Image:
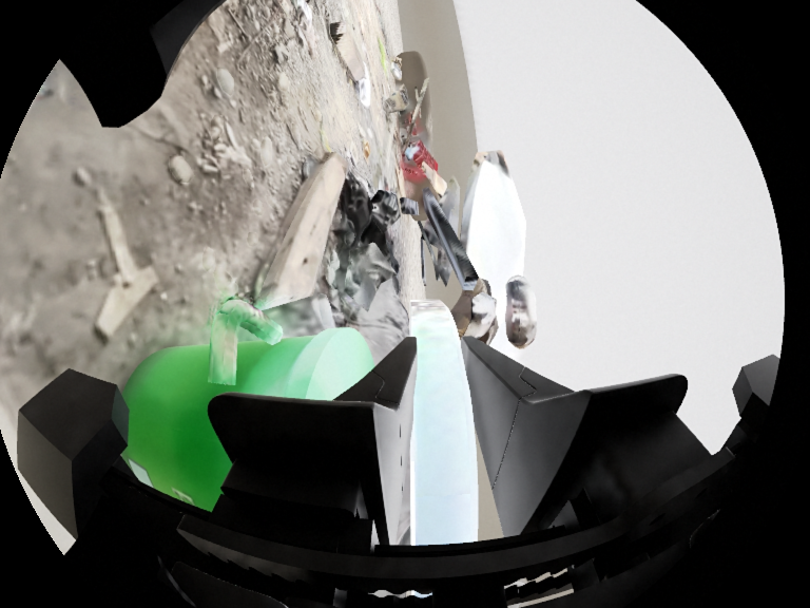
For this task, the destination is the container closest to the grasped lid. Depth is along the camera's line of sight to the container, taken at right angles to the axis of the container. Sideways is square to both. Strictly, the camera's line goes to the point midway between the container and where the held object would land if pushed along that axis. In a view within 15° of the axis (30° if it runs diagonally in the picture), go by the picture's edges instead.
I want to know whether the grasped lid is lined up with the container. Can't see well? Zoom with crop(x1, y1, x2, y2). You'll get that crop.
crop(50, 158, 500, 608)
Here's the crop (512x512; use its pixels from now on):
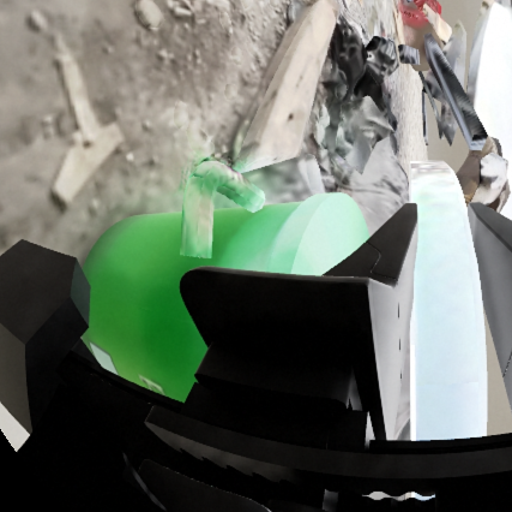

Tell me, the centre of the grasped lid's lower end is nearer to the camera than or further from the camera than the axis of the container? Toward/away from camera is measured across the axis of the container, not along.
nearer

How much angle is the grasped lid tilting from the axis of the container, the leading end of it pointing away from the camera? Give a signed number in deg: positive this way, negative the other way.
-7

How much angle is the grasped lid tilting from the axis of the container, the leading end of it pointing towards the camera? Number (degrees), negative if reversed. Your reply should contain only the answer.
7
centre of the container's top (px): (350, 340)
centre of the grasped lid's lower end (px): (411, 354)
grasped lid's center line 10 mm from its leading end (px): (429, 353)
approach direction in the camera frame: [-0.99, 0.06, 0.11]
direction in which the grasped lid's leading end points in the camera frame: [-1.00, 0.01, 0.01]
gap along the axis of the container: 43 mm
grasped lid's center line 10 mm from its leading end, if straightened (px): (429, 354)
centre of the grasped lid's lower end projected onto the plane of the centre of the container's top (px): (338, 350)
